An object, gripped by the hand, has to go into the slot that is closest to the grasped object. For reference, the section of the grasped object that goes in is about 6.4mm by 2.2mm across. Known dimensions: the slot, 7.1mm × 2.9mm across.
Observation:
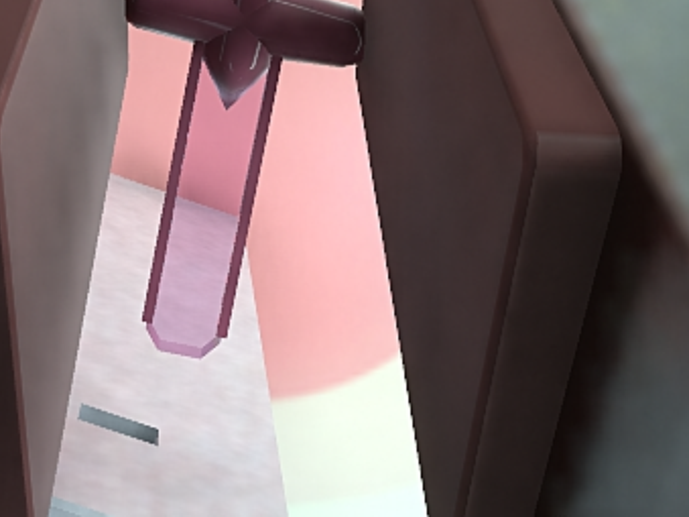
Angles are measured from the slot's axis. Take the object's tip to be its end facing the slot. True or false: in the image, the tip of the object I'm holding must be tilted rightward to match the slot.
False

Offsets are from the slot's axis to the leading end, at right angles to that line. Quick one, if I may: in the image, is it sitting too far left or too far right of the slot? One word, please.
right

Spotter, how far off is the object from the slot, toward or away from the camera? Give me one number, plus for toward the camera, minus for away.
+9.8 mm

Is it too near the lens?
Yes

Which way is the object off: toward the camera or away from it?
Toward the camera, 9.8 mm.

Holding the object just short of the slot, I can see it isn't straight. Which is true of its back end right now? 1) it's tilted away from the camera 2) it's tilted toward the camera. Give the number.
2

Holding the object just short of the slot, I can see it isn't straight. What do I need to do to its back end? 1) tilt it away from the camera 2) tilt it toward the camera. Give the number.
1

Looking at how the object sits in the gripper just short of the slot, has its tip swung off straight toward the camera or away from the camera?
Its tip has swung 1.7° away from the camera.
